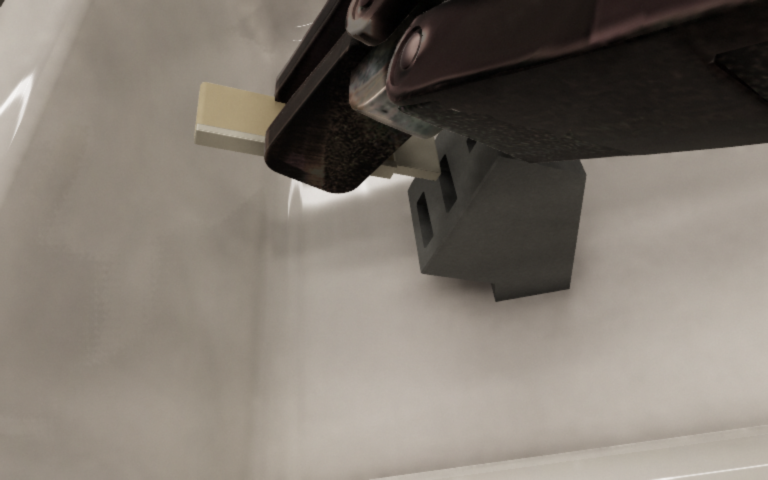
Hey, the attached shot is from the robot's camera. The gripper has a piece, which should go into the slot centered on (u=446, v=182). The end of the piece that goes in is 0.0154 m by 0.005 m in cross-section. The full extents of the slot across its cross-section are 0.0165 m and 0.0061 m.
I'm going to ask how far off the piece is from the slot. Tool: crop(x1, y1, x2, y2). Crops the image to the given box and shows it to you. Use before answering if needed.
crop(210, 10, 560, 360)
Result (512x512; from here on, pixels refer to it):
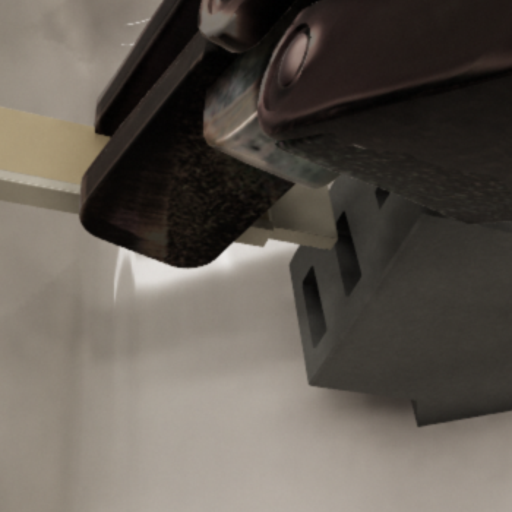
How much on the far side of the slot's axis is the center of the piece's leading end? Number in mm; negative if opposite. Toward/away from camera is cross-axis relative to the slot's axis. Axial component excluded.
-0.7
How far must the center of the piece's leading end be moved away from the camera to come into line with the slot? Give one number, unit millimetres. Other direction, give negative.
0.7
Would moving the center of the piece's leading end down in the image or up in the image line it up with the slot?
down
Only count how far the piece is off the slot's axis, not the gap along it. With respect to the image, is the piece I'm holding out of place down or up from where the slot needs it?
up
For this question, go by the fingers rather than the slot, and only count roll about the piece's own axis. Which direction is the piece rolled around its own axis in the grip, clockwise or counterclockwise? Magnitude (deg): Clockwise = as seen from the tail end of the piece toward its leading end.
clockwise, 1 degree
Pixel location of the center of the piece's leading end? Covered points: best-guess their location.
(329, 217)
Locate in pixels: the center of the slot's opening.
(346, 252)
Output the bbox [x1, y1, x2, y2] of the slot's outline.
[332, 211, 361, 296]
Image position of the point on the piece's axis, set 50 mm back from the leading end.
(21, 157)
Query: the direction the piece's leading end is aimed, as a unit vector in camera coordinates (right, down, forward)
[0.93, 0.13, 0.35]
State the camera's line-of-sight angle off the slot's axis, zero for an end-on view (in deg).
66 degrees
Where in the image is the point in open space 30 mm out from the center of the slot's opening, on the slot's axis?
(174, 219)
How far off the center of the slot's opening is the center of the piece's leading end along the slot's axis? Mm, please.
4.5 mm
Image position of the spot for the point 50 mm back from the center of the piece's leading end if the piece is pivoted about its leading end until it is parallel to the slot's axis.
(21, 153)
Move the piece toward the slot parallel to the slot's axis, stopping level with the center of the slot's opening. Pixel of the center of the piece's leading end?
(354, 222)
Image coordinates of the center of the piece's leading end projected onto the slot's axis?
(321, 247)
